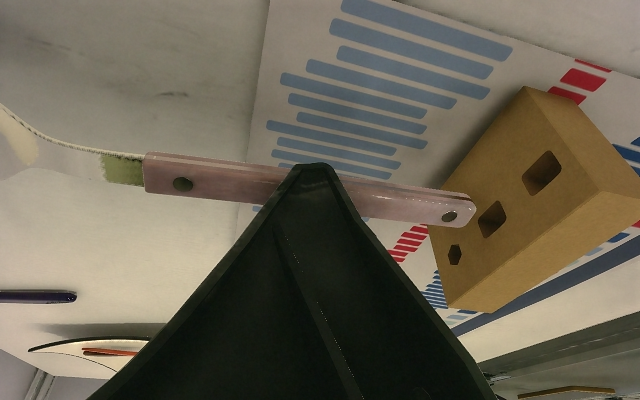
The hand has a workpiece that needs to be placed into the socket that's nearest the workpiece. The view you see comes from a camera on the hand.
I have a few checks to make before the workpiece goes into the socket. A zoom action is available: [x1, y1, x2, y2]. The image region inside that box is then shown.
[360, 110, 550, 300]
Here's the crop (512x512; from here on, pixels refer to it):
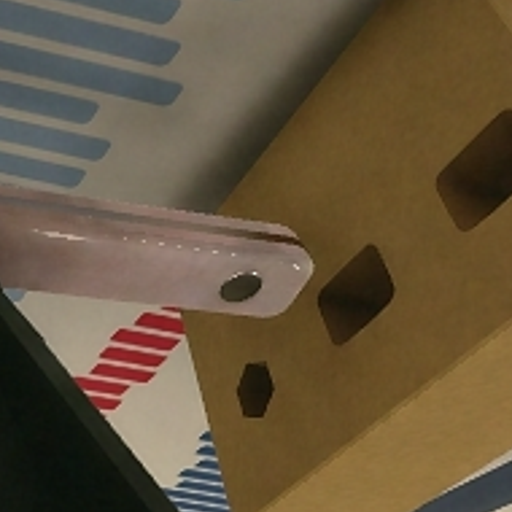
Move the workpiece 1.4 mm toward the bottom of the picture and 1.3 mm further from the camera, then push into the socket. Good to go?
Not yet. Swing the workpiece's rear end 3° toward the top of the picture, pivoting on its leading end. Roll it 8° clockwise, as seen from its rear end. Then make that move, and push it straight in.
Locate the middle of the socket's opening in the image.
x=354, y=296
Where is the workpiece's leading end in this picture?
x=298, y=275
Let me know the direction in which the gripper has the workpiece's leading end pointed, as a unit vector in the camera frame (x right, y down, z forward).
[0.97, 0.12, 0.23]
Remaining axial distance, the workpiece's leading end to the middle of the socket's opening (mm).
10.4 mm
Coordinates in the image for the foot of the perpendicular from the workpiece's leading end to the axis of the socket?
x=291, y=283
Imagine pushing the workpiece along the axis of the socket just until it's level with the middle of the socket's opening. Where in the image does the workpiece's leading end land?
x=362, y=287
